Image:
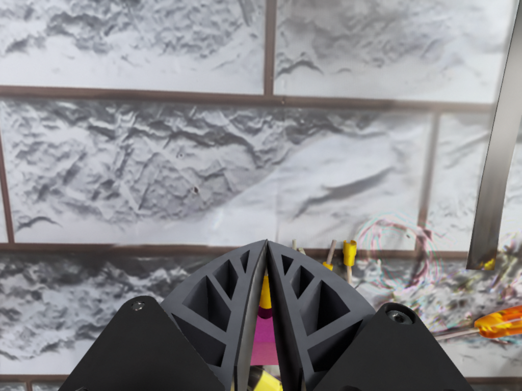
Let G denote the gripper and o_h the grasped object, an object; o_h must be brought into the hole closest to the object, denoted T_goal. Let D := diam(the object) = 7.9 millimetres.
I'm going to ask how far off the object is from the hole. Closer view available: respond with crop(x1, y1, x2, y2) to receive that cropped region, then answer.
crop(220, 250, 320, 350)
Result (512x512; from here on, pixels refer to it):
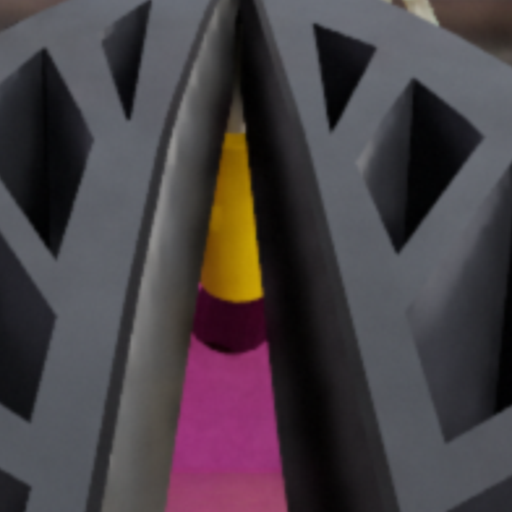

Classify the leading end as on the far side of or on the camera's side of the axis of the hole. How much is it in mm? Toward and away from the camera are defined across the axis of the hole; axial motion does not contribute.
far side, 1.9 mm

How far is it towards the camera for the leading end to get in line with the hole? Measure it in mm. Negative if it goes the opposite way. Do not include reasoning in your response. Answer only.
1.9
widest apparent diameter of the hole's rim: 98 px
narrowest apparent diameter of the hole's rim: 91 px
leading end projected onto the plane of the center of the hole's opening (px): (234, 287)
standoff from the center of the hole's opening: 2.7 mm
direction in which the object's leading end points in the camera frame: [0.03, 0.95, 0.31]

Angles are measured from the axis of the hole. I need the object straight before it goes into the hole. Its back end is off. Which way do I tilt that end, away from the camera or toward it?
Toward the camera.

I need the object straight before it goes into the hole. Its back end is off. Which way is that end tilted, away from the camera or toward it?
Away from the camera.

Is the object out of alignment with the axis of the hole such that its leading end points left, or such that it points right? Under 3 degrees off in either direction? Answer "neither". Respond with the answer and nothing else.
right

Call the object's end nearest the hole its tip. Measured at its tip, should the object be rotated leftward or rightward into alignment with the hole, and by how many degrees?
Leftward, 13°
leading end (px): (238, 272)
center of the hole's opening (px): (230, 305)
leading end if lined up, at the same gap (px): (233, 291)
